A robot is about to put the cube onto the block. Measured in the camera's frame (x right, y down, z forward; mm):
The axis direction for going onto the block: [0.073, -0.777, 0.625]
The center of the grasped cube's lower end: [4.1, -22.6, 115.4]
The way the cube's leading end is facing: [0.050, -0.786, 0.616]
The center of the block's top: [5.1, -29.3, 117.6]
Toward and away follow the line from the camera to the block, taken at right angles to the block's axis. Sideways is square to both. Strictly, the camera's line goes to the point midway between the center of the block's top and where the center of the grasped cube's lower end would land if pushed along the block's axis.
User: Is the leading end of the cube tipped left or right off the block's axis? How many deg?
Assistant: 1.3 degrees left
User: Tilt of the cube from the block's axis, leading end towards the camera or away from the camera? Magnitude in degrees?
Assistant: 0.7 degrees towards
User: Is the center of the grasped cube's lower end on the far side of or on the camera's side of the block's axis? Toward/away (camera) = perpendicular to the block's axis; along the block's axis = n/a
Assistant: far side
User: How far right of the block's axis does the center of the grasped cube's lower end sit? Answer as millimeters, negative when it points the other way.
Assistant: -0.4
